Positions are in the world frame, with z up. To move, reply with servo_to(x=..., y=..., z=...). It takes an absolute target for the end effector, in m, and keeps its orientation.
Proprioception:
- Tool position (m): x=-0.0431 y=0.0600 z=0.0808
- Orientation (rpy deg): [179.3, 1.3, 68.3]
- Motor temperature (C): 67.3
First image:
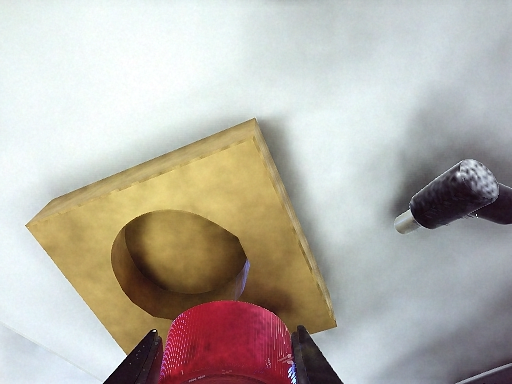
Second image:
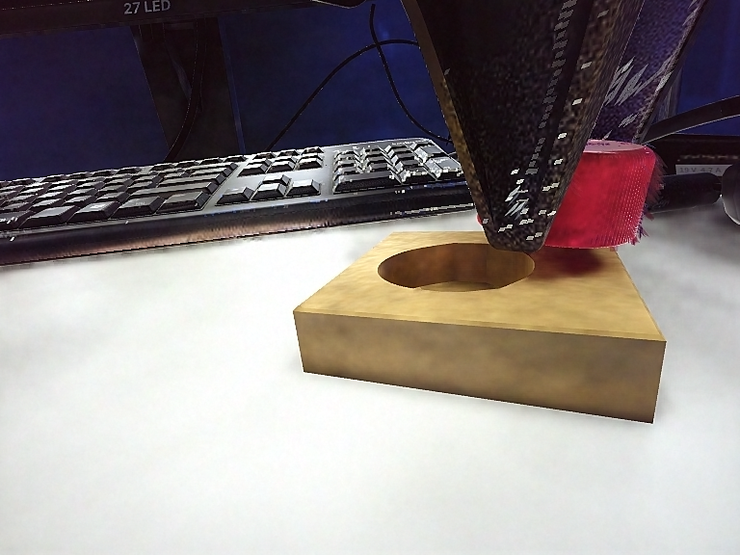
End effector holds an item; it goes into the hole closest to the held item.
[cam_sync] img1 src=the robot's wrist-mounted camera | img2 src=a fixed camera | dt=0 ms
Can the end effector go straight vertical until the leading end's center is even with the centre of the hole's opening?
servo_to(x=-0.0431, y=0.0600, z=0.0742)
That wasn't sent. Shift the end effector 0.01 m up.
servo_to(x=-0.0431, y=0.0600, z=0.0908)
